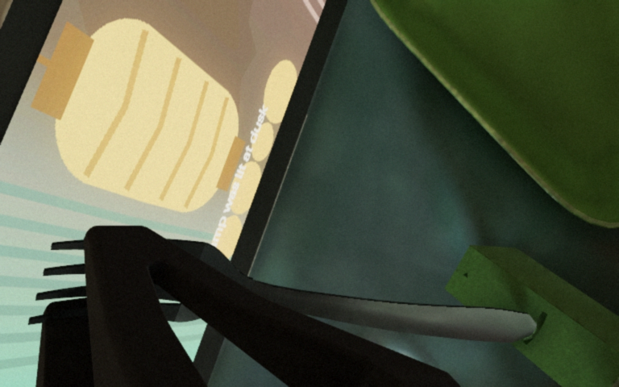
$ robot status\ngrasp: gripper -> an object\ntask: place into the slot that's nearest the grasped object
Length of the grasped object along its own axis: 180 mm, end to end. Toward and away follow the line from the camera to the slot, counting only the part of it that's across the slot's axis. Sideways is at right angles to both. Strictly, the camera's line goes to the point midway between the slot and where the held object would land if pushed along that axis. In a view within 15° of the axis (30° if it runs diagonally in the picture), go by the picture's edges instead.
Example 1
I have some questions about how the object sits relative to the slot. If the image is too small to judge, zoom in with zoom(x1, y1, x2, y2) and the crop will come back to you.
zoom(450, 277, 560, 387)
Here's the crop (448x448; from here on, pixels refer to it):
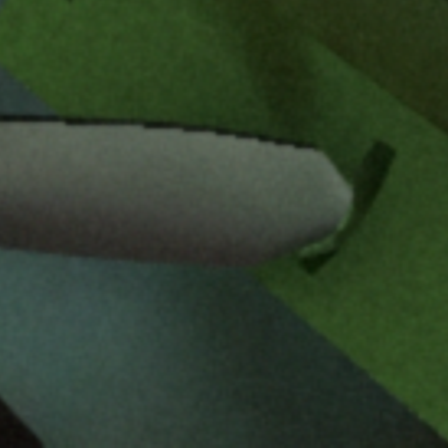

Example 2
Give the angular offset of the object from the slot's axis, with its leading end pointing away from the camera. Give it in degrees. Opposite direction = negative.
-7.6

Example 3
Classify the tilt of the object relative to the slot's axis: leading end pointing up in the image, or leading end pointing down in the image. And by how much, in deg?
10.7° down

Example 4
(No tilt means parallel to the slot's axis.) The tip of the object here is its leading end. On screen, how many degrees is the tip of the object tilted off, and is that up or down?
10.7°, down
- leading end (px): [336, 215]
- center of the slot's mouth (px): [348, 210]
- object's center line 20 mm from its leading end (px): [210, 199]
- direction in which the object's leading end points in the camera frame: [0.83, 0.22, 0.51]
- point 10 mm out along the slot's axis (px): [305, 219]
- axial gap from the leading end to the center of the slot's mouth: 3.3 mm
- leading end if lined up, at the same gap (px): [334, 213]
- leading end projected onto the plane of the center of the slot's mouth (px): [350, 213]
